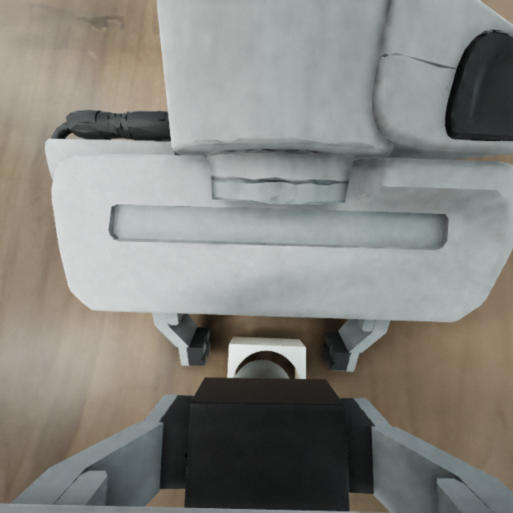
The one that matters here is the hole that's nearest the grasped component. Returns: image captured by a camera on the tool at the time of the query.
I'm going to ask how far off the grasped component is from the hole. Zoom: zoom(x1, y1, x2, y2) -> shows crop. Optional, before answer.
zoom(160, 253, 420, 513)
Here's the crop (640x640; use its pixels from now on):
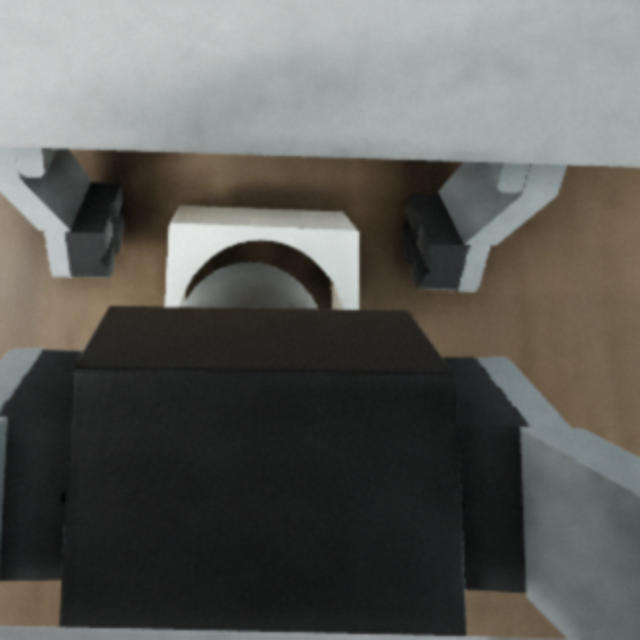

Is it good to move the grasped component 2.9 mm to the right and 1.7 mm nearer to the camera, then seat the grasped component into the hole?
Yes. It's already straight, so go ahead.

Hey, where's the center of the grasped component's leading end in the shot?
(250, 341)

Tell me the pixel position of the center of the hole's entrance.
(261, 329)

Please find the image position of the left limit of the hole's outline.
(176, 334)

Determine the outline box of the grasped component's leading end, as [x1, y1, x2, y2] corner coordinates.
[175, 262, 324, 423]

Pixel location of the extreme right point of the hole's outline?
(346, 324)

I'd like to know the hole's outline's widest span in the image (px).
184 px

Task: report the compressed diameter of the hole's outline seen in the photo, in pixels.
167 px

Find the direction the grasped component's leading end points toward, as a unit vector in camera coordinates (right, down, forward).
[0.01, 0.14, 0.99]

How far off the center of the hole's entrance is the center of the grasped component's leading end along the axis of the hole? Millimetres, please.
1.4 mm

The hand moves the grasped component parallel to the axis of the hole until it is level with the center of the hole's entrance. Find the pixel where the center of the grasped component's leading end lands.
(249, 338)
